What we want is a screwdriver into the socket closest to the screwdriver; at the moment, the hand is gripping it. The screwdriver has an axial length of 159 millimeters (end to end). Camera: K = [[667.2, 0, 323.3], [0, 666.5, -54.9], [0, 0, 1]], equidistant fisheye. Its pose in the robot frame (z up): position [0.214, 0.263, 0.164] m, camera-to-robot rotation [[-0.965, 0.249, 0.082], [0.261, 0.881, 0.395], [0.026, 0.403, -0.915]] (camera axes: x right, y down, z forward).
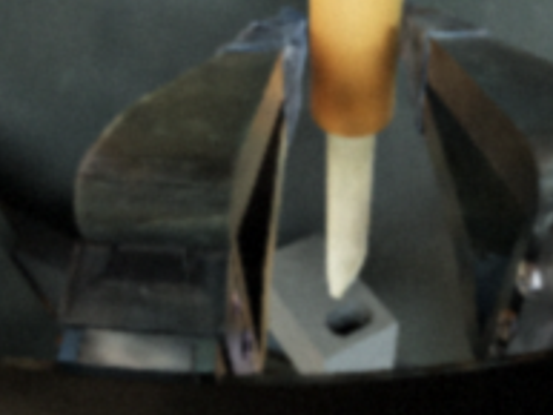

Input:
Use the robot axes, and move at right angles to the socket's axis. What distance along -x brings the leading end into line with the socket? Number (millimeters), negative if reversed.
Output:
1
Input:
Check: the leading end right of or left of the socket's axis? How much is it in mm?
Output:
2 mm left
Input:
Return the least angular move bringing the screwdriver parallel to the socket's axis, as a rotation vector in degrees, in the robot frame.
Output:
[5, -1, 0]
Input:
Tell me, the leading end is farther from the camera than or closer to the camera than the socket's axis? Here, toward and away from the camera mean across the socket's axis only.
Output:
farther
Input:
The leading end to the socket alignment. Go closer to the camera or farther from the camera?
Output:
closer
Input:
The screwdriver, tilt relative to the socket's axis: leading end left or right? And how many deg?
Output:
1 degree left
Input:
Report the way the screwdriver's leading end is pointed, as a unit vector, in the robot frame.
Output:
[0.26, 0.96, -0.08]
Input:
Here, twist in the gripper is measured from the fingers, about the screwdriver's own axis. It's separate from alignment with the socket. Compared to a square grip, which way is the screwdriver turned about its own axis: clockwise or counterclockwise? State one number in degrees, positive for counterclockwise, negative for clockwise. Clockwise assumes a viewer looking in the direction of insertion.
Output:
-33
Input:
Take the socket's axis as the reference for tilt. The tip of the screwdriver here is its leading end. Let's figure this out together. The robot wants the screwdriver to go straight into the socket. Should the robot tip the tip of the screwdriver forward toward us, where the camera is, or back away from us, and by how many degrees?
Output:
Forward toward us, 5 degrees.
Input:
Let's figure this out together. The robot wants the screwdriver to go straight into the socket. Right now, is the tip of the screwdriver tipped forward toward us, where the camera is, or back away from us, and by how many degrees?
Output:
Back away from us, 5 degrees.
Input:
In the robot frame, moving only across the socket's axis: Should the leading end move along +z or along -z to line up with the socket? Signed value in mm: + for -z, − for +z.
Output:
-6
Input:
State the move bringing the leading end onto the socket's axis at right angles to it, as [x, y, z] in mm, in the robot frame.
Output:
[-1.2, 0.3, 6.3]
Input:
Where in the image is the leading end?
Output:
[344, 283]
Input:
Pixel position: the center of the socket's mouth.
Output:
[349, 318]
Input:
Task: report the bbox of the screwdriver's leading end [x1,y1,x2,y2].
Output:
[330, 268, 359, 300]
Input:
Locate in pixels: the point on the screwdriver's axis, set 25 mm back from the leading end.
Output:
[347, 238]
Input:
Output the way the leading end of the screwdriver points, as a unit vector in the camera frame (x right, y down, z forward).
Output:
[0.00, 0.88, 0.48]
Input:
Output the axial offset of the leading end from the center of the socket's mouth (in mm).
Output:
11
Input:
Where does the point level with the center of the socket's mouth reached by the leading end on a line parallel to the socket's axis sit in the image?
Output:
[344, 303]
